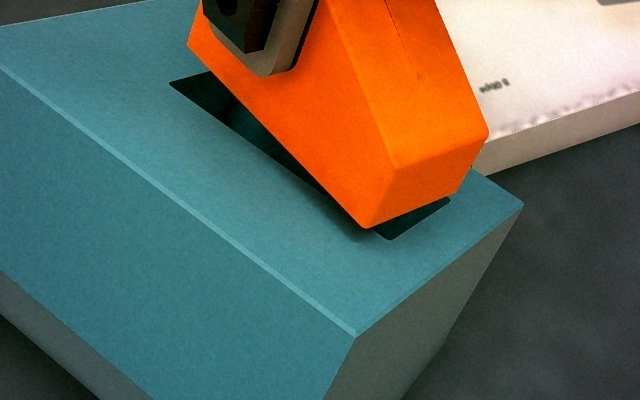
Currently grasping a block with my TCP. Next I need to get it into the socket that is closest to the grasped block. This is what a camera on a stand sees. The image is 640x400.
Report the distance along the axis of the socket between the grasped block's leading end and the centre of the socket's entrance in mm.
10.1 mm
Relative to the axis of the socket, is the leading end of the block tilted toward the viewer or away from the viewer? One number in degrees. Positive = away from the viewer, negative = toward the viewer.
+9
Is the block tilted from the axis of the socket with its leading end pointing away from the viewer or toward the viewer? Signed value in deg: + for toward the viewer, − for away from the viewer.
-9
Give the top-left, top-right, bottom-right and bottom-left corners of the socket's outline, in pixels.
(166, 83), (246, 60), (452, 200), (389, 242)
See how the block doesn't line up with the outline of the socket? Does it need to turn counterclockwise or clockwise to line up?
counterclockwise
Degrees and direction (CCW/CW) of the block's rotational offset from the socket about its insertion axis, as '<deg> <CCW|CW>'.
11 CW
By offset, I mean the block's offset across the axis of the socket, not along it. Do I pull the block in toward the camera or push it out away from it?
Push it out away from the camera, 6.9 mm.
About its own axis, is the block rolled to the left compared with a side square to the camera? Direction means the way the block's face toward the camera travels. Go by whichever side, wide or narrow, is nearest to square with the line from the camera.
Yes
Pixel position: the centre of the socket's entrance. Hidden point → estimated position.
(311, 142)
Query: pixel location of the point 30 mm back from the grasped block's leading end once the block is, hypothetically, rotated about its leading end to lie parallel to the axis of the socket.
(371, 1)
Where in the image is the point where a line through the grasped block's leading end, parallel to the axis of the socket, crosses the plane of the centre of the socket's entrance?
(303, 153)
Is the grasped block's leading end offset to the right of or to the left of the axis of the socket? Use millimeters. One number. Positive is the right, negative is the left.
-0.7
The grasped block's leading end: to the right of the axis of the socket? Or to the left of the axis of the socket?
Left
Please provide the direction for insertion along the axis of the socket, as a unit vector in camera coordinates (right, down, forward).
[-0.37, 0.79, 0.49]
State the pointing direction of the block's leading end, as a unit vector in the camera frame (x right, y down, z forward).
[-0.33, 0.70, 0.63]
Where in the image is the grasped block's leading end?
(319, 117)
